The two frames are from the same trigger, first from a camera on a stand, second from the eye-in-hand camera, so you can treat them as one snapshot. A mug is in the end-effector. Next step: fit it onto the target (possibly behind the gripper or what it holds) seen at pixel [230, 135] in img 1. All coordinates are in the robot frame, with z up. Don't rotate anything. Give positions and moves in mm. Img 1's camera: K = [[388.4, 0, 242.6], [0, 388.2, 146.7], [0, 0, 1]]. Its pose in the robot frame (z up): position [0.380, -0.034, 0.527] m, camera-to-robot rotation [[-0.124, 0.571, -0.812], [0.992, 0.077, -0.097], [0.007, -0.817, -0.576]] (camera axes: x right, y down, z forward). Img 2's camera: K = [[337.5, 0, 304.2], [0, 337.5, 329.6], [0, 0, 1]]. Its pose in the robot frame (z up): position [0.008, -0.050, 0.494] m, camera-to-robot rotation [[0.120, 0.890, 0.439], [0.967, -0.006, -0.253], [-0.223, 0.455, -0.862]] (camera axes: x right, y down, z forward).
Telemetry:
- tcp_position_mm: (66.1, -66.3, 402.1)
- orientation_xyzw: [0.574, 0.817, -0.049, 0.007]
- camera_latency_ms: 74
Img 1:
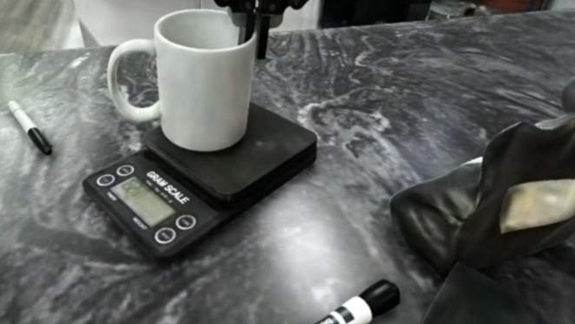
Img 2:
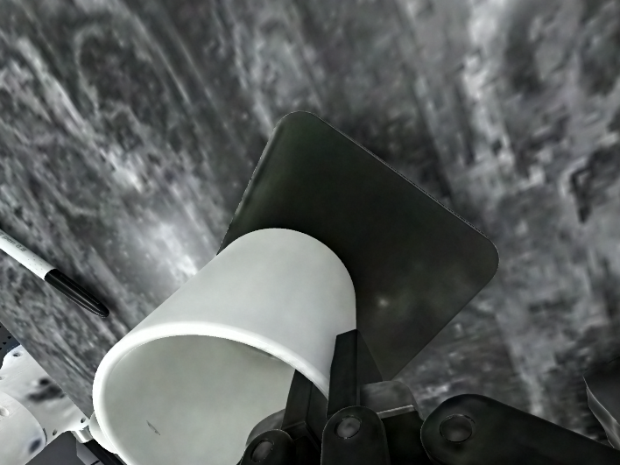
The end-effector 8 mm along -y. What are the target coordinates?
(66.1, -74.3, 402.1)

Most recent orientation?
[0.574, 0.817, -0.049, 0.007]
